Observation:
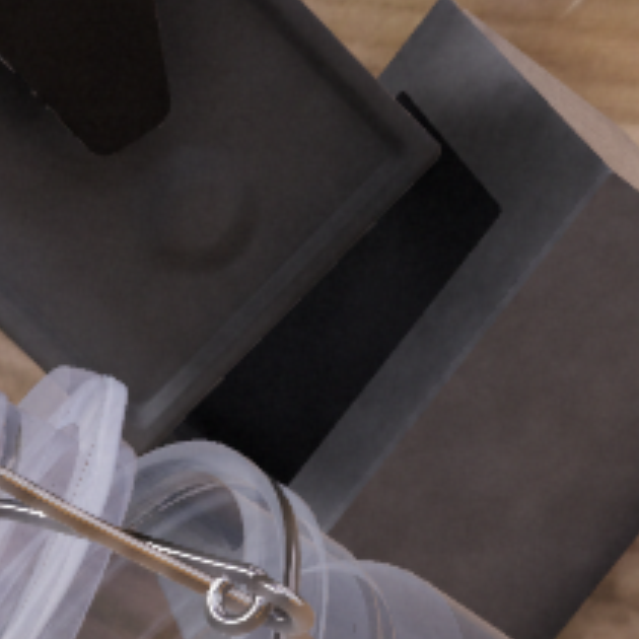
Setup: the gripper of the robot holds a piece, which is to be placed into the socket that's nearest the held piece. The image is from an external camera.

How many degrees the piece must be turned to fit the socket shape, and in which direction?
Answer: 6° clockwise
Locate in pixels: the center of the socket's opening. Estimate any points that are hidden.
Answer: [321, 312]
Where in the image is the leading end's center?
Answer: [239, 259]
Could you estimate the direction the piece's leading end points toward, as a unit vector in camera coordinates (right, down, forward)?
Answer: [0.63, 0.62, 0.47]
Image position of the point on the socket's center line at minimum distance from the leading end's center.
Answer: [243, 257]
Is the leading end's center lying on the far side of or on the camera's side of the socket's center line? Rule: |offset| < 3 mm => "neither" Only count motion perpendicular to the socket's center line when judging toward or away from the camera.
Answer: neither
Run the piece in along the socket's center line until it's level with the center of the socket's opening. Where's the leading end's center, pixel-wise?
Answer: [318, 314]
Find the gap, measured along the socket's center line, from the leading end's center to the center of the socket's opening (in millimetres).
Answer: 13.4 mm
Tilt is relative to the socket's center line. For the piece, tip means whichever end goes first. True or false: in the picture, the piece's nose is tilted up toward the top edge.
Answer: False
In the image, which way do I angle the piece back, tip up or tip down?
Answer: Tip up
